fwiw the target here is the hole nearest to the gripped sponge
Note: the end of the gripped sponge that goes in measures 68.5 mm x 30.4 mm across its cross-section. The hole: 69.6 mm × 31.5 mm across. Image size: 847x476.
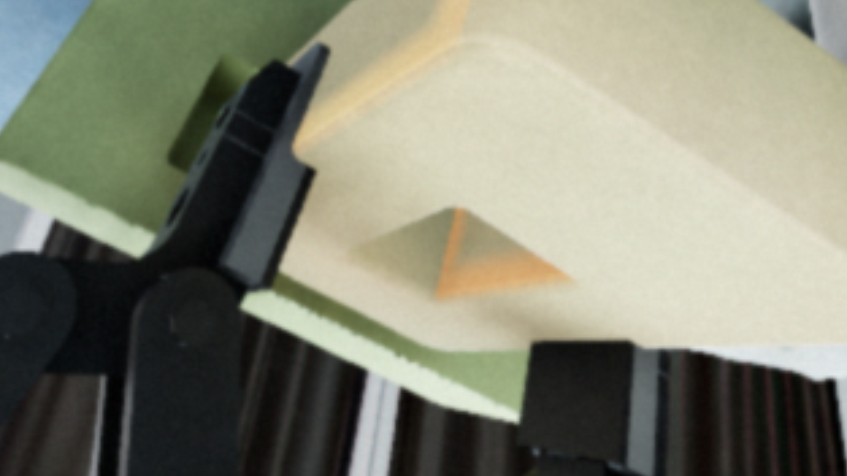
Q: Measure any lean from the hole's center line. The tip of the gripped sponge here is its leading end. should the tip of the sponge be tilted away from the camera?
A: yes

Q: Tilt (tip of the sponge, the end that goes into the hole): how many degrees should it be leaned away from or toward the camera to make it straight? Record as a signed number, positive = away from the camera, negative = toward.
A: 4°

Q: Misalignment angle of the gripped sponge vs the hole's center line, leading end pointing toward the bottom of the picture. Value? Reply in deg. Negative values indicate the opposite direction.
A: +1
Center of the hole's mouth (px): [318, 169]
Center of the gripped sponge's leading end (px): [335, 227]
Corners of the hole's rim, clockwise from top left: [223, 50], [448, 176], [415, 292], [163, 161]
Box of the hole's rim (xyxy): [163, 50, 448, 292]
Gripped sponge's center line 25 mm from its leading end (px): [391, 210]
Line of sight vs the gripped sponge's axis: 29 degrees
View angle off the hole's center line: 25 degrees
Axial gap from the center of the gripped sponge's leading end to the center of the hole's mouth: 4.3 mm
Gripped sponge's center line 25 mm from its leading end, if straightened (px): [385, 215]
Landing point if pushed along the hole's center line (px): [328, 229]
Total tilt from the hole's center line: 4 degrees
